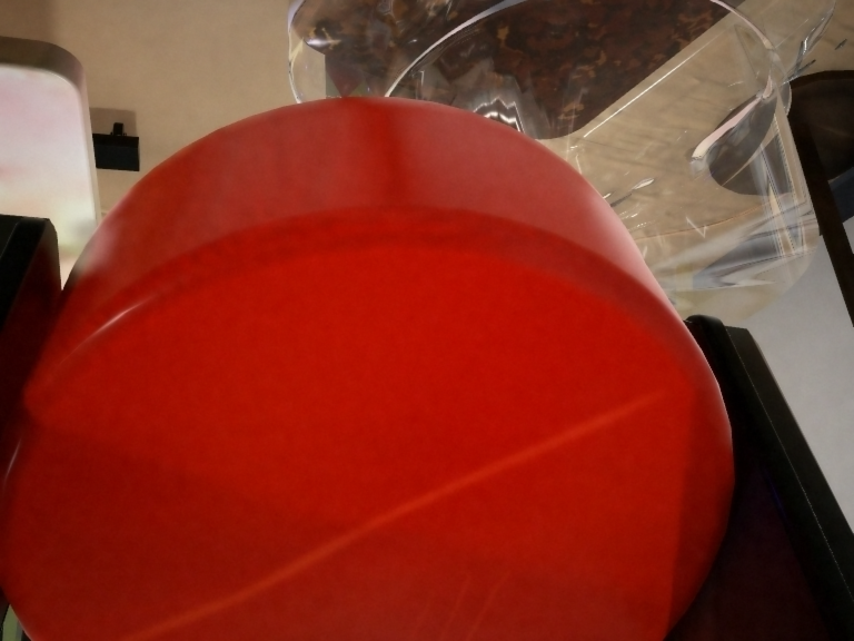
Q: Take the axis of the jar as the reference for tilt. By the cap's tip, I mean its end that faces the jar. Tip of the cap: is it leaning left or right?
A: Left.
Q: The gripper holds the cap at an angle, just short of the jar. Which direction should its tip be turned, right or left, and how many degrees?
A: Right, 7 degrees
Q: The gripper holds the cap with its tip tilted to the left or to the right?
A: The tip is tilted to the left.
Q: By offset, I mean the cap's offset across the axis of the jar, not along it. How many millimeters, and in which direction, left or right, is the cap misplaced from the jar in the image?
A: 25.0 mm, left
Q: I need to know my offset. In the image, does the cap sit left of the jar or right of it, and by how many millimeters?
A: Left of it, 25.0 mm
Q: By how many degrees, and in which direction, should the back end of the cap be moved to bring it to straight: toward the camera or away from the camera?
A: 33°, away from the camera
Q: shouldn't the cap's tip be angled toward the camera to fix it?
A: yes
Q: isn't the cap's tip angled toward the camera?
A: no
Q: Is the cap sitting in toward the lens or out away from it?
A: in
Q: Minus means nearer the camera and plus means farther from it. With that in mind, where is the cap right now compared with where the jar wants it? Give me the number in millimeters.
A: -16.7 mm
